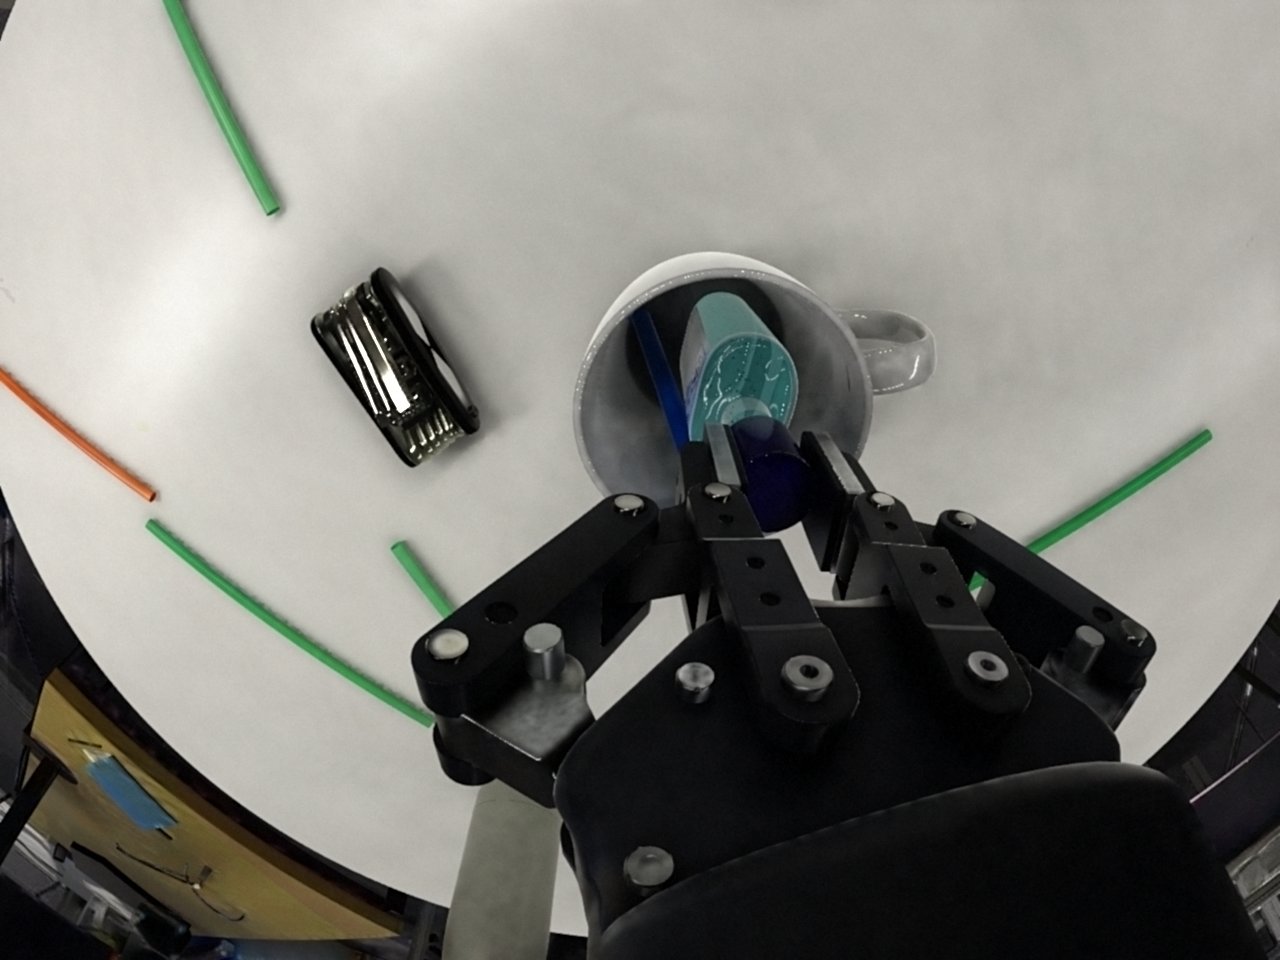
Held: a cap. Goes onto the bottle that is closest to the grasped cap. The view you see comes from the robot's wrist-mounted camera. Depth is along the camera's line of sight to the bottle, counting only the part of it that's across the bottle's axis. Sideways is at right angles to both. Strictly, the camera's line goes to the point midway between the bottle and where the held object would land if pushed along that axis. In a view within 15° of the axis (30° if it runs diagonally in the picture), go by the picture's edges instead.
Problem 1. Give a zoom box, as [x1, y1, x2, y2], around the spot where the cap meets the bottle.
[680, 360, 840, 520]
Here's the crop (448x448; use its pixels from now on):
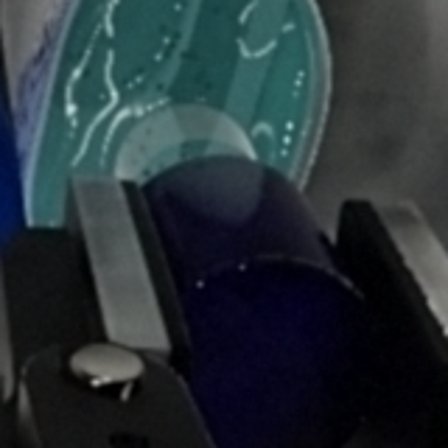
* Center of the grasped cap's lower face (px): [213, 254]
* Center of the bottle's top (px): [188, 172]
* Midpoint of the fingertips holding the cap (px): [219, 290]
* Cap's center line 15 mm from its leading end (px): [239, 320]
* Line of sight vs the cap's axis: 26 degrees
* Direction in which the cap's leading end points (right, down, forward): [0.01, -0.46, 0.89]
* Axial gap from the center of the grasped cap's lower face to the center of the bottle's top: 12.5 mm
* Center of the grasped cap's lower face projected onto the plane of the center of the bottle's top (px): [196, 206]
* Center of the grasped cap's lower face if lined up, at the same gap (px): [205, 219]
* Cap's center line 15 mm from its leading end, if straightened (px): [236, 321]

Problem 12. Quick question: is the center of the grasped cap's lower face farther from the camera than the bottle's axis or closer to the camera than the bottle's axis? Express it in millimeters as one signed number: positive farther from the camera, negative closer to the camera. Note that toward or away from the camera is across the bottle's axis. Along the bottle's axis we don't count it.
4.1

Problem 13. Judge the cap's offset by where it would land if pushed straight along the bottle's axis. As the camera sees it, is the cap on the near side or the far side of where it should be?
the far side

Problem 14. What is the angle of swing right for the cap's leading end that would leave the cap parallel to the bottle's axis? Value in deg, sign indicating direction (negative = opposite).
1

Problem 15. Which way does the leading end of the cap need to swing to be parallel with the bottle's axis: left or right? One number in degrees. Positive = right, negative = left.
1
